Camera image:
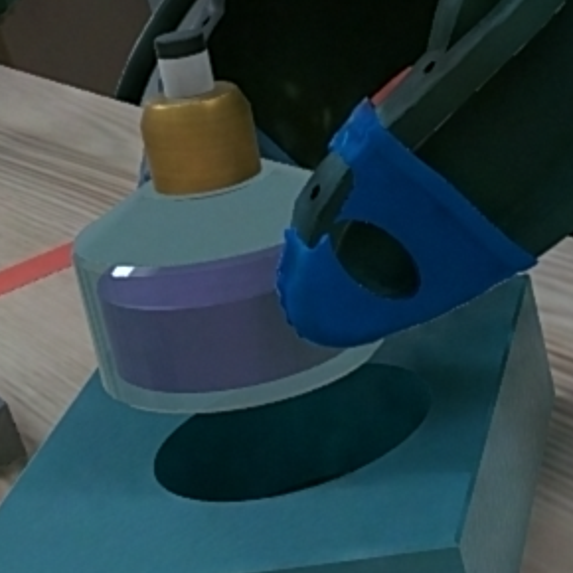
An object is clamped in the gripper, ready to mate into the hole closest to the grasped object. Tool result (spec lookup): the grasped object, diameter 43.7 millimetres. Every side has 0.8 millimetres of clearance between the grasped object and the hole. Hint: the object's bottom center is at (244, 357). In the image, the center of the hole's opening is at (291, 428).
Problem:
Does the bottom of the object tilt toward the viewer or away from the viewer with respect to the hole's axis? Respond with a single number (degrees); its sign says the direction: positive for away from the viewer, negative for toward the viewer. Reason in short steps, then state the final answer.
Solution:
Bottom at (244, 357)
30 mm back along its center line: (204, 162)
If it were straight, that would be at (185, 168)
The difference has a component of 1.3 px away from the viewer
At about 1.81 px/mm, that's 1.3 / 1.81 = 0.7 mm
Its rear end leans asin(0.7 / 30) = 1° that way, so its bottom points toward the viewer
Final answer: -1
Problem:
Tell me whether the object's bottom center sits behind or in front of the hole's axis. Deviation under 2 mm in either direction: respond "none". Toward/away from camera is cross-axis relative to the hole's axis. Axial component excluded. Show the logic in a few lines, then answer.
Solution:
Bottom at (244, 357), hole at (291, 428)
Gap along the axis ≈ 13.8 mm
Pushed straight in, it lands at (269, 437)
Its miss has a component of 2.1 px toward the viewer
Scale that way ≈ 2.56 px/mm
Offset = 2.1 / 2.56 = 0.8 mm
Final answer: none
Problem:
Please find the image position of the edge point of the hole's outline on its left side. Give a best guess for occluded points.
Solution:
(153, 470)
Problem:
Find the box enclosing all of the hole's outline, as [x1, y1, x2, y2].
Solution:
[153, 363, 431, 502]
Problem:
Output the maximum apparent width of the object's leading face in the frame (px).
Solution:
287 px
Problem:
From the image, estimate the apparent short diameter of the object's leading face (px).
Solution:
97 px
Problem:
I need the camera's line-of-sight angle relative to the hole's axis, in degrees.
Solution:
67°
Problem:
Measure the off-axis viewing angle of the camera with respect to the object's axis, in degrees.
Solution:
71°
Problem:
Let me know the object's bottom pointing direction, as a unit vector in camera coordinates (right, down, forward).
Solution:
[0.16, 0.86, 0.48]
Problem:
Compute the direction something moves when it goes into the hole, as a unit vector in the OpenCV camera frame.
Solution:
[0.25, 0.83, 0.51]
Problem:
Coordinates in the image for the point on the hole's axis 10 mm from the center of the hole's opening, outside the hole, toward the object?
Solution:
(274, 371)
